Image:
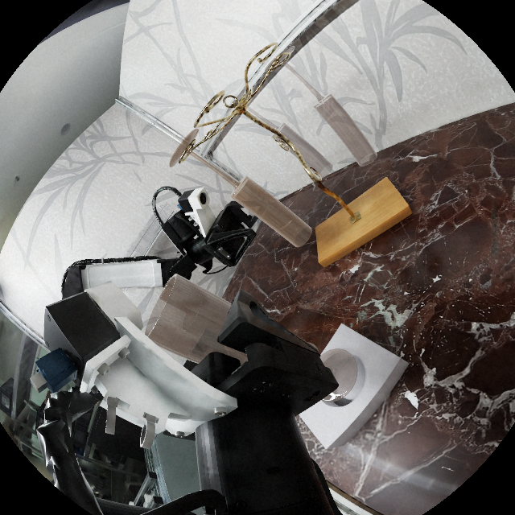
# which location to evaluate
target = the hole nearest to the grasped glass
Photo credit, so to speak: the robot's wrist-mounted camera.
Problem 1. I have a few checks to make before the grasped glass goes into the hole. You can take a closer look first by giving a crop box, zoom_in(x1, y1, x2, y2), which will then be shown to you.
zoom_in(130, 200, 430, 500)
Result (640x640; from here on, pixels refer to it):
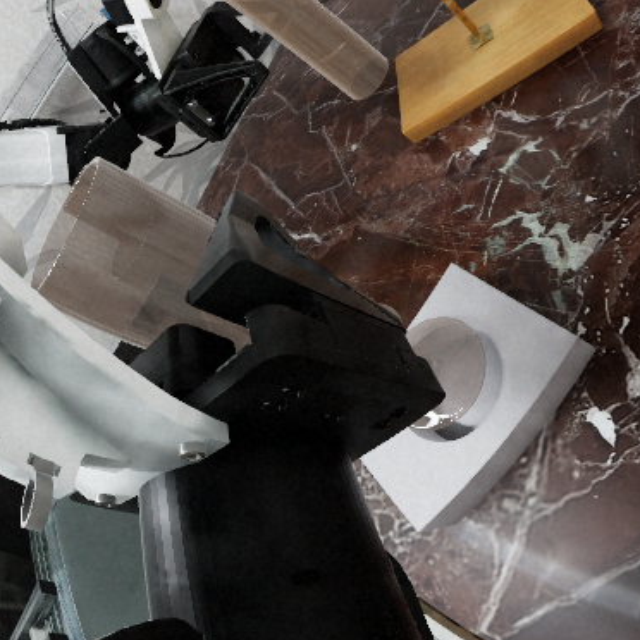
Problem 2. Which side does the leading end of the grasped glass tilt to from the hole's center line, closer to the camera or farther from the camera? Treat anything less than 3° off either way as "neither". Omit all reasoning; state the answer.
neither
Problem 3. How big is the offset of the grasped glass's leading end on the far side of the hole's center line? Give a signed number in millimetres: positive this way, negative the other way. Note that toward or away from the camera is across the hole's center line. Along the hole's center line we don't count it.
5
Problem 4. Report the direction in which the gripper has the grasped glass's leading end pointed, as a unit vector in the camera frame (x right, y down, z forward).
[0.76, 0.52, 0.40]
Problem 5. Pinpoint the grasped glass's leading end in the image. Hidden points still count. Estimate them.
[433, 373]
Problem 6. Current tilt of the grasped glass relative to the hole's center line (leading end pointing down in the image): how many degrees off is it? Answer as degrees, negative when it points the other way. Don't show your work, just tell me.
-1
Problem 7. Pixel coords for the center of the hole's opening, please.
[446, 382]
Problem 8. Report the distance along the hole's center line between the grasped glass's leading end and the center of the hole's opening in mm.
10 mm
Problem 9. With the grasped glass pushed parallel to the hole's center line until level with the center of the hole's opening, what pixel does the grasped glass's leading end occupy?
[441, 375]
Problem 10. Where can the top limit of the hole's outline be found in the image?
[465, 324]
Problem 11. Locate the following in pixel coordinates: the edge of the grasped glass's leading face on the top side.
[450, 318]
